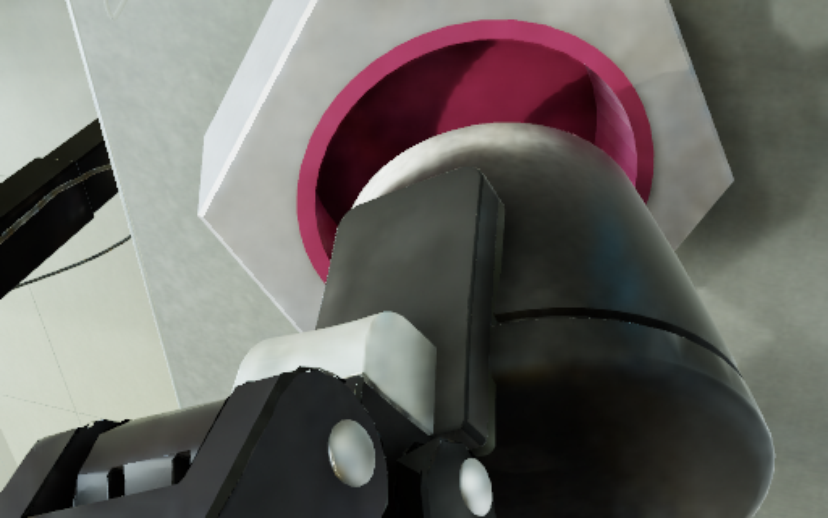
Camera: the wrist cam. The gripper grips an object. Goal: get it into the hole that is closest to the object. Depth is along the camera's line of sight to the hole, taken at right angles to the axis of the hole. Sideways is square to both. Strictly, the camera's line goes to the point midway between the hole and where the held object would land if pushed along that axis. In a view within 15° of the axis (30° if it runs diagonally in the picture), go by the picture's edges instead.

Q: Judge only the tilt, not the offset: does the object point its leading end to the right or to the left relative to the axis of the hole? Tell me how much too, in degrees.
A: Right, 9°
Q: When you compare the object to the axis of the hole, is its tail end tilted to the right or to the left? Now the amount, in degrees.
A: Left, 9°
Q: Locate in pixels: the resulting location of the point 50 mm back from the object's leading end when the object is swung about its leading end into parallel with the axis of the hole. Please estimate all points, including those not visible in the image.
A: x=588, y=461
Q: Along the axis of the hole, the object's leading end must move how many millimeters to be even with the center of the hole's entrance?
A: 8.6 mm
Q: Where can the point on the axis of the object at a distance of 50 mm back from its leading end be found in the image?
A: x=539, y=507
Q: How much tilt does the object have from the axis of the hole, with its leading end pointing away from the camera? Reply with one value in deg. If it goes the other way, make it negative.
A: -7
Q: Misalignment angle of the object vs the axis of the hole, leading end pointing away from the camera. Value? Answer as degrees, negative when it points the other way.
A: -7
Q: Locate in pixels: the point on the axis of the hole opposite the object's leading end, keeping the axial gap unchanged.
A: x=491, y=224
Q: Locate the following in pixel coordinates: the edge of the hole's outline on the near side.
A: x=416, y=57
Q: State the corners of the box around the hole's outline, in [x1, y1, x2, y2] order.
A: [315, 39, 635, 327]
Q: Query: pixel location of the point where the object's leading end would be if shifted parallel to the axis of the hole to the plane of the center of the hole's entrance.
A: x=479, y=216
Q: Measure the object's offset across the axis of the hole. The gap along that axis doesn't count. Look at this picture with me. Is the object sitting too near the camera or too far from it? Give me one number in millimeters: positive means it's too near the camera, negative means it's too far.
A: -3.4 mm
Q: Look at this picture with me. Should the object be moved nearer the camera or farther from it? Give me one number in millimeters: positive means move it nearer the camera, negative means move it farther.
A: +3.4 mm
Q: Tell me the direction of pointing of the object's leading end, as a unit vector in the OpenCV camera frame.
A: [-0.06, -0.70, 0.72]
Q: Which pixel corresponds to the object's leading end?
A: x=491, y=242
